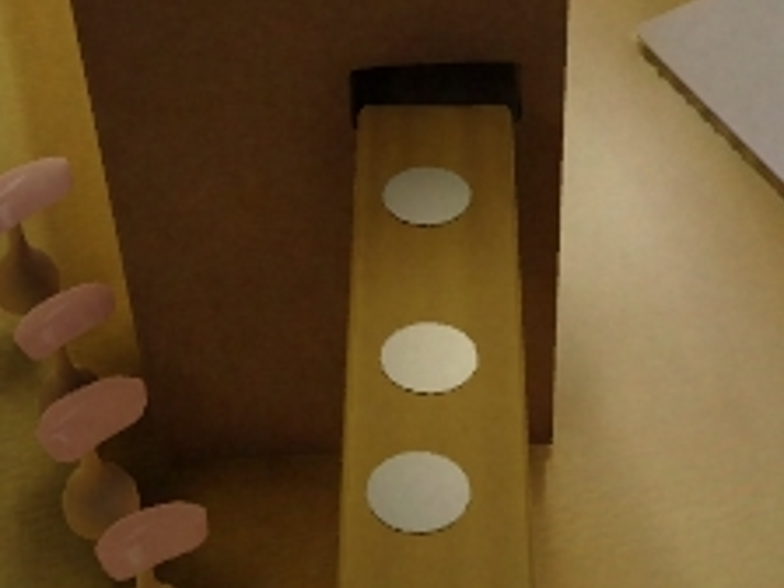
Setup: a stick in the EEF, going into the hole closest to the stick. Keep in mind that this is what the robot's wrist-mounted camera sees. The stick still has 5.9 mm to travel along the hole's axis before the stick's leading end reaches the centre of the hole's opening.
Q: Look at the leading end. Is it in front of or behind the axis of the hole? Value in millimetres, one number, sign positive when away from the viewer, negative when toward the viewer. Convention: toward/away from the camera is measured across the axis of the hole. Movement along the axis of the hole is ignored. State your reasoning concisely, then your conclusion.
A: Leading end at (434, 129), hole at (435, 95)
Gap along the axis ≈ 5.9 mm
Pushed straight in, it lands at (432, 93)
Its miss has a component of 2.7 px toward the viewer
Scale that way ≈ 5.74 px/mm
Offset = 2.7 / 5.74 = 0.5 mm
=> -0.5
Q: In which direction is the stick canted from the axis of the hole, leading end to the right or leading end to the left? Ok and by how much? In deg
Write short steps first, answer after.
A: Leading end at (434, 129)
50 mm back along its center line: (434, 445)
If it were straight, that would be at (462, 488)
The difference has a component of 24.1 px to the left
At about 10.0 px/mm, that's 24.1 / 10.0 = 2.4 mm
Its rear end leans asin(2.4 / 50) = 3° that way, so its leading end points to the right
=> 3° right
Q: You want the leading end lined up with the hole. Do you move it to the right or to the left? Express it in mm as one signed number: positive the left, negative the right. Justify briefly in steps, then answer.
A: Leading end at (434, 129), hole at (435, 95)
Gap along the axis ≈ 5.9 mm
Pushed straight in, it lands at (432, 93)
Its miss has a component of 3.4 px to the left
Scale that way ≈ 8.26 px/mm
Offset = 3.4 / 8.26 = 0.4 mm
=> -0.4
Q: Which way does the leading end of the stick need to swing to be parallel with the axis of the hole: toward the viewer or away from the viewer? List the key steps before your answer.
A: Leading end at (434, 129)
50 mm back along its center line: (434, 445)
If it were straight, that would be at (462, 488)
The difference has a component of 39.8 px toward the viewer
At about 5.67 px/mm, that's 39.8 / 5.67 = 7.0 mm
Its rear end leans asin(7.0 / 50) = 8° that way, so its leading end points away from the viewer
=> toward
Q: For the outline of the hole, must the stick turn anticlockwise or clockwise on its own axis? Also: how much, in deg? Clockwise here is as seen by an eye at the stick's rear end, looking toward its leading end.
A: 1° anticlockwise
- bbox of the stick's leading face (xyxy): [358, 103, 511, 154]
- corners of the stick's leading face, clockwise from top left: (358, 103), (511, 103), (510, 154), (360, 154)
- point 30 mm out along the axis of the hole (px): (450, 289)
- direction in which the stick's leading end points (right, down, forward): [0.05, -0.59, 0.80]
